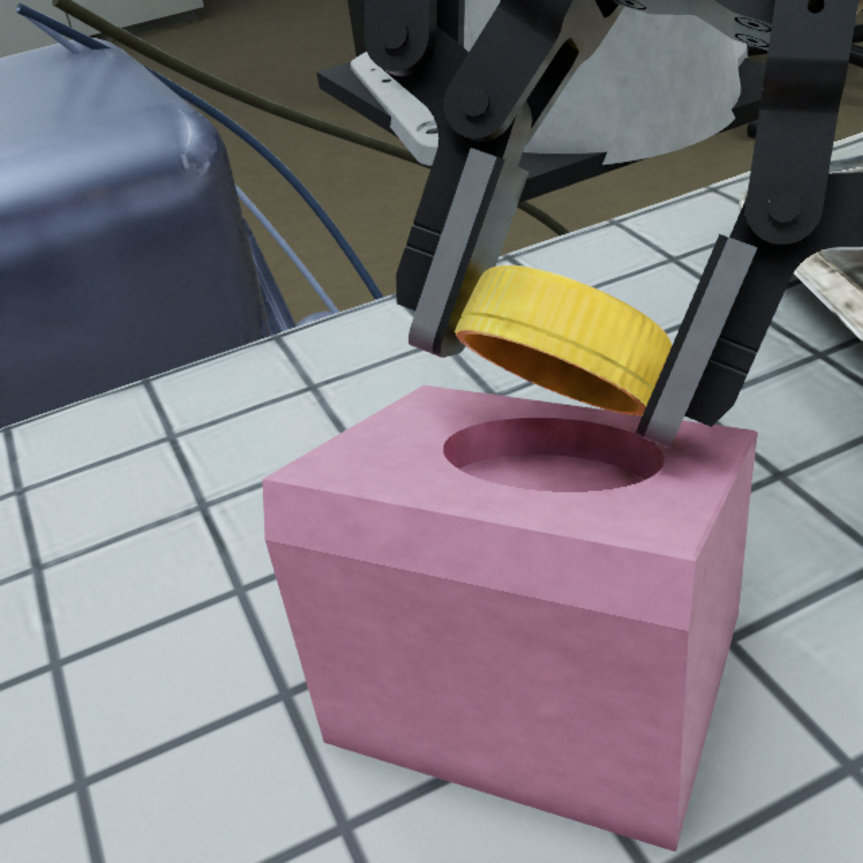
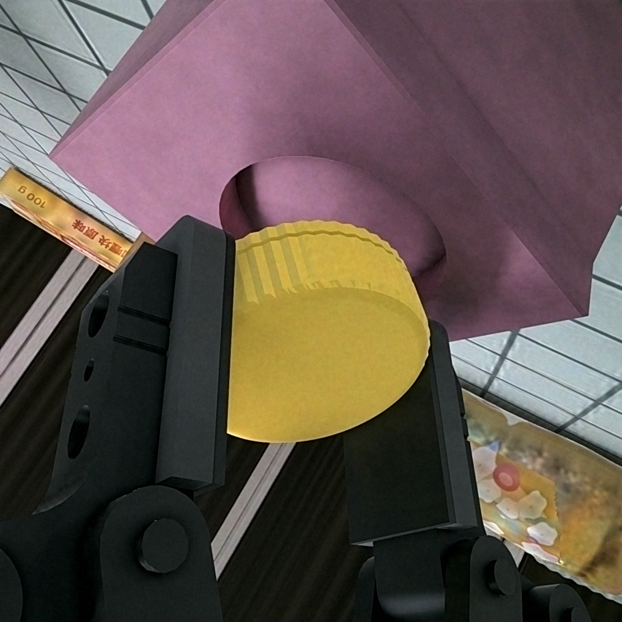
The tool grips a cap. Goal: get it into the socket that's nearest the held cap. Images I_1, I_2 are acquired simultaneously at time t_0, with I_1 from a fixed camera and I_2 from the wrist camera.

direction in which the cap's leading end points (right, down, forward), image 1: [-0.39, 0.92, -0.07]
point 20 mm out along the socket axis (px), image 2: x=294, y=337
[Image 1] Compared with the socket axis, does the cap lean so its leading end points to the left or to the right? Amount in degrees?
left, 20°
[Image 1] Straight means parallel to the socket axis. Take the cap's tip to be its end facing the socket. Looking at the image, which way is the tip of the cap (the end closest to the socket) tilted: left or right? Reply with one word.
left
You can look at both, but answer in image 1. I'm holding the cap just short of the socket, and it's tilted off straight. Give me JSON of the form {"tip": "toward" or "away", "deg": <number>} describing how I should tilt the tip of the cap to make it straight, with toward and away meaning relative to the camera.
{"tip": "away", "deg": 25}
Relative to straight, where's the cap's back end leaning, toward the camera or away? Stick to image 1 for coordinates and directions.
It's leaning away from the camera.
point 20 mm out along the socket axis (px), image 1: x=557, y=350
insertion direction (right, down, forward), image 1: [-0.01, 0.95, 0.32]
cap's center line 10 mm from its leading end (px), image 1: x=570, y=325
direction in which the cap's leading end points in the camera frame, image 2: [-0.21, -0.71, 0.67]
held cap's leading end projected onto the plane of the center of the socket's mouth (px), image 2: x=322, y=244
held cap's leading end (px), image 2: x=296, y=313
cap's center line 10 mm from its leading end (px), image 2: x=308, y=358
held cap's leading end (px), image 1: x=550, y=374
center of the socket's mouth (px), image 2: x=329, y=246
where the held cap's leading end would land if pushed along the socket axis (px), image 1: x=546, y=451
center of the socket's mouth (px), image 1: x=552, y=451
